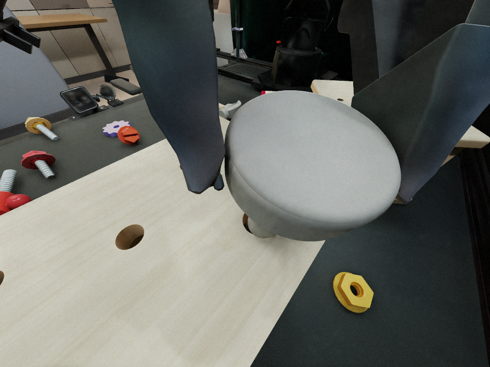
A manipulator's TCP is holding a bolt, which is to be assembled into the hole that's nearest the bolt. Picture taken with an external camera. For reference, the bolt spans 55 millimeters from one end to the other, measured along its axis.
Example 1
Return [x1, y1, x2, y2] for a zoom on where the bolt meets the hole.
[200, 90, 360, 250]
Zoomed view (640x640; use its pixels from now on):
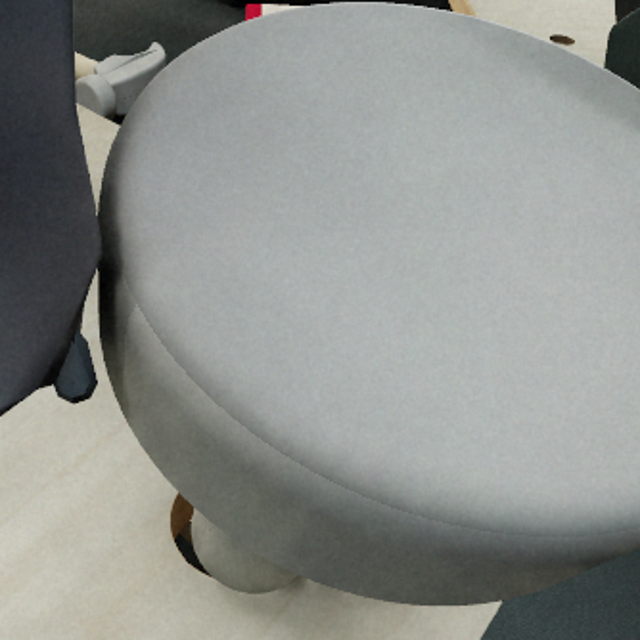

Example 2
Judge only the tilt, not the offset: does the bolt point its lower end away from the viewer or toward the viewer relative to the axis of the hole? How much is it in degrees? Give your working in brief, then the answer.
Lower end at [250, 532]
50 mm back along its center line: [412, 263]
If it were straight, that would be at [333, 163]
The difference has a component of 73.9 px toward the viewer
At about 10.15 px/mm, that's 73.9 / 10.15 = 7.3 mm
Its upper end leans asin(7.3 / 50) = 8° that way, so its lower end points away from the viewer
Answer: away, 8 degrees

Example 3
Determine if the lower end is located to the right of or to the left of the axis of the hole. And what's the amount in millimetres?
right, 2.3 mm

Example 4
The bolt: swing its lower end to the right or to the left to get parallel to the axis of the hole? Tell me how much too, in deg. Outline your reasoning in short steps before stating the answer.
Lower end at [250, 532]
50 mm back along its center line: [412, 263]
If it were straight, that would be at [333, 163]
The difference has a component of 90.0 px to the right
At about 17.79 px/mm, that's 90.0 / 17.79 = 5.1 mm
Its upper end leans asin(5.1 / 50) = 6° that way, so its lower end points to the left
Answer: right, 6 degrees

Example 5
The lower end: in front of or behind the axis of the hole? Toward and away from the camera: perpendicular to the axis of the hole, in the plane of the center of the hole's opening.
in front

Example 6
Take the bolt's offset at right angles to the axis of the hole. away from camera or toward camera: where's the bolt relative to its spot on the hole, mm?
toward camera, 2.5 mm

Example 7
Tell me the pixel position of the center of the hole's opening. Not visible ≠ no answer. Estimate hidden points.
[233, 520]

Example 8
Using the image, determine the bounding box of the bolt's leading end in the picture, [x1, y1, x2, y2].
[190, 476, 309, 594]

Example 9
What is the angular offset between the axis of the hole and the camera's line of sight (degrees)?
28 degrees

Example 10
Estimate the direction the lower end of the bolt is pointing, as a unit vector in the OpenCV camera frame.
[-0.08, 0.50, 0.86]

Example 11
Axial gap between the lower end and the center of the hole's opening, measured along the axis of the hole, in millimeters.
2.7 mm

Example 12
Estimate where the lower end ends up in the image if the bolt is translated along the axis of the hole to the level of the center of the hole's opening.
[247, 542]
